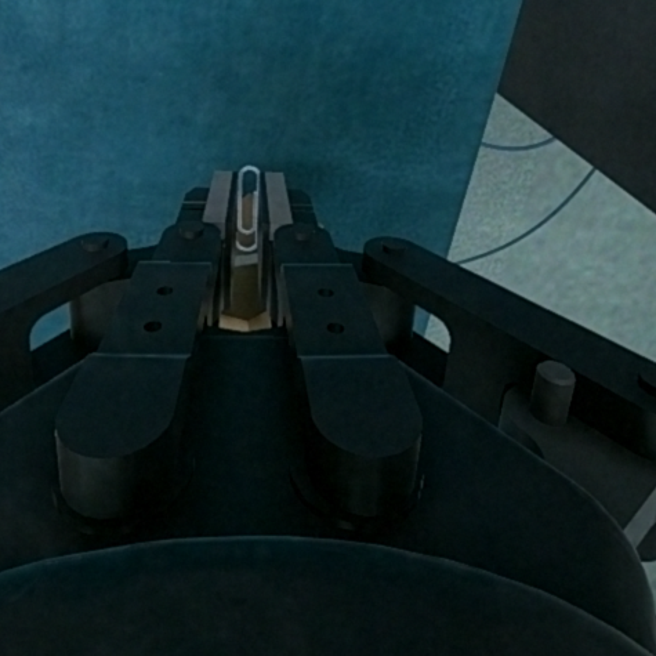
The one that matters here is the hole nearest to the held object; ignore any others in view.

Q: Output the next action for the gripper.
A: Swing the held object's tail end 11° to the left, pivoting on its leading end. Roll it 6° anticlockwise, as seen from its tail end. Shift the held object 3.3 mm nearer to the camera. Then slide it straight in.

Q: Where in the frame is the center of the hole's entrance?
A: (248, 259)

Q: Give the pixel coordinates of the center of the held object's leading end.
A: (246, 251)

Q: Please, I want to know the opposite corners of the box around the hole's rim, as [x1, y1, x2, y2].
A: [230, 253, 266, 265]

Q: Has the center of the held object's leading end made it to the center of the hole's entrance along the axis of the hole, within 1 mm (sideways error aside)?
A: Yes

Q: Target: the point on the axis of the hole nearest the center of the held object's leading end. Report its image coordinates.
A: (248, 257)

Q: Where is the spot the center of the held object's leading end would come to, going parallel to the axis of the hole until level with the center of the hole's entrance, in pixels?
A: (246, 253)
